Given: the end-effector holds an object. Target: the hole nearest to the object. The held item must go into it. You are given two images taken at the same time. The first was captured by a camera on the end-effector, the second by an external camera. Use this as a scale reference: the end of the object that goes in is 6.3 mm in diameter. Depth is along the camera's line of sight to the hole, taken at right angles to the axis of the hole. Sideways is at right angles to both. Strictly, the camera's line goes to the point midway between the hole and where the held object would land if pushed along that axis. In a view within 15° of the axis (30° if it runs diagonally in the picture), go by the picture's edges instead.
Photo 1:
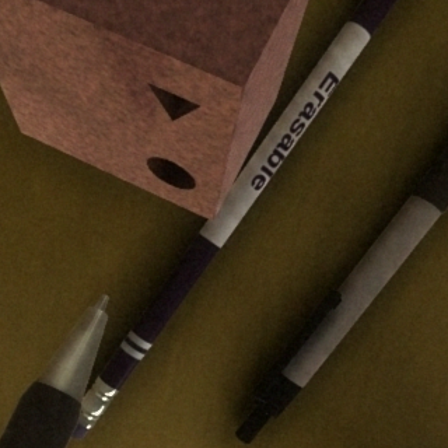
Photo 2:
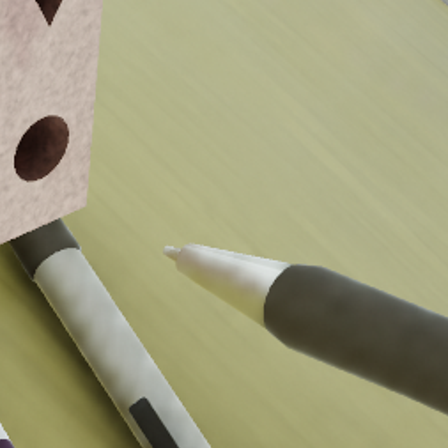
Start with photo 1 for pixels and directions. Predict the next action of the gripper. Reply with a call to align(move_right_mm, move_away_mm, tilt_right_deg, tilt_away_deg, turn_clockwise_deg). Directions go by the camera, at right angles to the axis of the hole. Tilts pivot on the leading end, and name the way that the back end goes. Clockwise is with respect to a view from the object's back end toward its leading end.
align(0.0, -2.7, -2, 9, 0)
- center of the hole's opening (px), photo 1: (171, 173)
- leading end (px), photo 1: (105, 296)
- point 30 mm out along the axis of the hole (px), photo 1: (88, 328)
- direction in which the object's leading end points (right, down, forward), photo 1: [0.41, -0.87, 0.27]
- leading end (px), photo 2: (166, 250)
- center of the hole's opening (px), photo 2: (41, 148)
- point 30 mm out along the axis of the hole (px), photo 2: (210, 255)
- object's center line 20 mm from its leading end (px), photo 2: (297, 303)
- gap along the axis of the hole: 23 mm
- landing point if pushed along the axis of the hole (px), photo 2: (37, 167)
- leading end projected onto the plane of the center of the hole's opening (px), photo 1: (168, 179)
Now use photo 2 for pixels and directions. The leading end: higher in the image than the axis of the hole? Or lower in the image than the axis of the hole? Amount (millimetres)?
2 mm lower
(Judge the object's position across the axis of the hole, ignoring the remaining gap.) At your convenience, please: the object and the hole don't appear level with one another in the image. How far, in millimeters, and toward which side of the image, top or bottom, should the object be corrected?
Toward the top, 2 mm
